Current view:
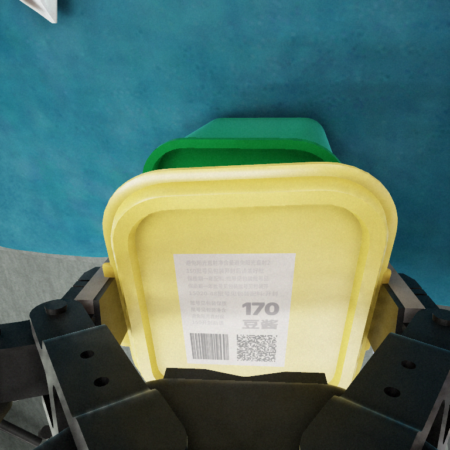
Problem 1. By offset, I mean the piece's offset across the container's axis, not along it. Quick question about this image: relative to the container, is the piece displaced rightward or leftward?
It's displaced rightward.
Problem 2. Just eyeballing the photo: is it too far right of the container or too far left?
It's too far right.
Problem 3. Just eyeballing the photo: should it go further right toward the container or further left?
It should go further left.
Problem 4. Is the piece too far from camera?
No
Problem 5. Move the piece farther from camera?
Yes
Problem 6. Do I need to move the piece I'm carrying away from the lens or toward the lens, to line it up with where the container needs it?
I need to move it away from the lens.
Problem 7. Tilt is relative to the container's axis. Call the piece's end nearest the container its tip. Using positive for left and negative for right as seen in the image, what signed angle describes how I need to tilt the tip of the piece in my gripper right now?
-11°
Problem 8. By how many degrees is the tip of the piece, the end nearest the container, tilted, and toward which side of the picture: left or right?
11° to the left
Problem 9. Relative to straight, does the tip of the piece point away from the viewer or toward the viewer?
toward
